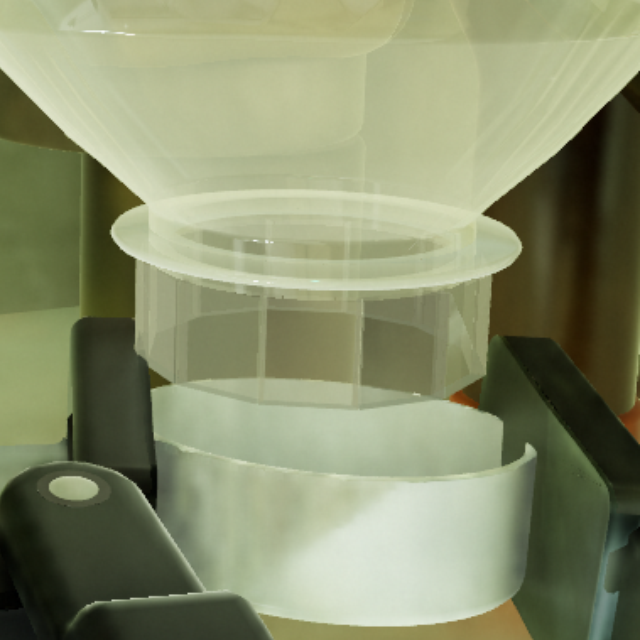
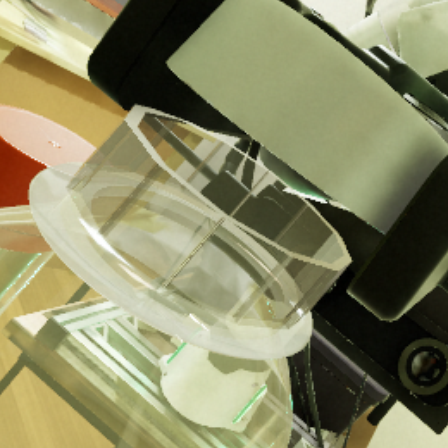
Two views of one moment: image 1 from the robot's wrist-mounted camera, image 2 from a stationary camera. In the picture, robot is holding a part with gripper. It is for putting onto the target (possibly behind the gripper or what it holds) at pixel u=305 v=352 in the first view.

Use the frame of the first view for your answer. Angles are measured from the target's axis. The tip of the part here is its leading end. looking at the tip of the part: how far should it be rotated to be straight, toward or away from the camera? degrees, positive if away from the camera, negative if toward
-6°
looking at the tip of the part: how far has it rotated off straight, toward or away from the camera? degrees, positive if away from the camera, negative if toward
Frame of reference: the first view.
+6°
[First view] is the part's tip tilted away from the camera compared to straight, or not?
yes
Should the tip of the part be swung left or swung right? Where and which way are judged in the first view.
It should be swung left.
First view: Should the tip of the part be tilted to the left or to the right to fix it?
The tip should be tilted to the left.
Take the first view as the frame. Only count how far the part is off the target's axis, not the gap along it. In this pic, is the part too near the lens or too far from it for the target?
Too near
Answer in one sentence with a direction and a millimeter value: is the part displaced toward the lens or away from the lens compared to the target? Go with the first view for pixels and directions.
It is displaced 2 mm toward the lens.
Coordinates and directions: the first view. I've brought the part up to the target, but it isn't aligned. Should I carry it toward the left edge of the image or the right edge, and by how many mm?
The left edge, 2 mm
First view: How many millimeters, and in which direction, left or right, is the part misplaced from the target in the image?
2 mm, right
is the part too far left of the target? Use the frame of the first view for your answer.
no
